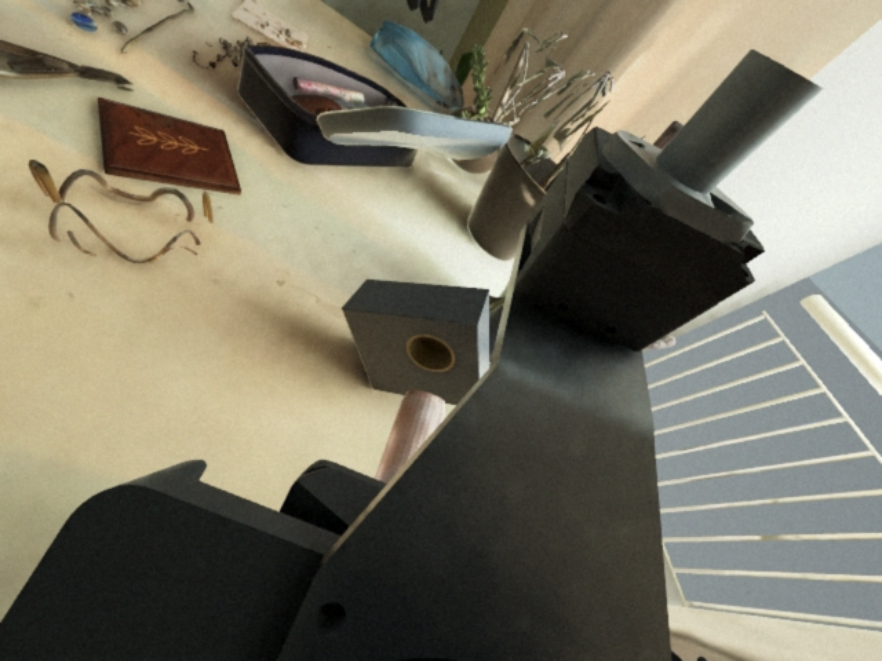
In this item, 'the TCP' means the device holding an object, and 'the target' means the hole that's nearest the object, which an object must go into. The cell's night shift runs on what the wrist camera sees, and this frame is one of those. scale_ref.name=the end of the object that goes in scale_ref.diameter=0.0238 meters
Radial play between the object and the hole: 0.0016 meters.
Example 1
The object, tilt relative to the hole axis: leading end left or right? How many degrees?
6.2° left

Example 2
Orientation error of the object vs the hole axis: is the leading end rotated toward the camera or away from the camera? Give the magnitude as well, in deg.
17.1° toward

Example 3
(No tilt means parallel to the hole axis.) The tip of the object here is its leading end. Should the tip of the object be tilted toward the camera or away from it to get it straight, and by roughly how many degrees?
Away from the camera, 17.1°

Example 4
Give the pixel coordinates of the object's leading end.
(426,397)

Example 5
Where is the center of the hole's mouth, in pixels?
(430,354)

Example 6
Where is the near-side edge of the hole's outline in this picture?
(436,339)

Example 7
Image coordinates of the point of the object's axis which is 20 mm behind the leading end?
(414,436)

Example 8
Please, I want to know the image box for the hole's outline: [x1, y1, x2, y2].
[409, 336, 451, 369]

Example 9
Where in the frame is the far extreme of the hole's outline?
(424,367)

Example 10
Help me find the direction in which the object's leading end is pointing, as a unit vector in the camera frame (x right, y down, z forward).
[0.25, -0.85, 0.47]

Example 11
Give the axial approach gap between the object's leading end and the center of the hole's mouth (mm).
28.7

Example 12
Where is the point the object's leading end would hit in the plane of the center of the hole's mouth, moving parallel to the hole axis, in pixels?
(441,358)

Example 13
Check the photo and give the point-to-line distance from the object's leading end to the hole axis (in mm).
7.4
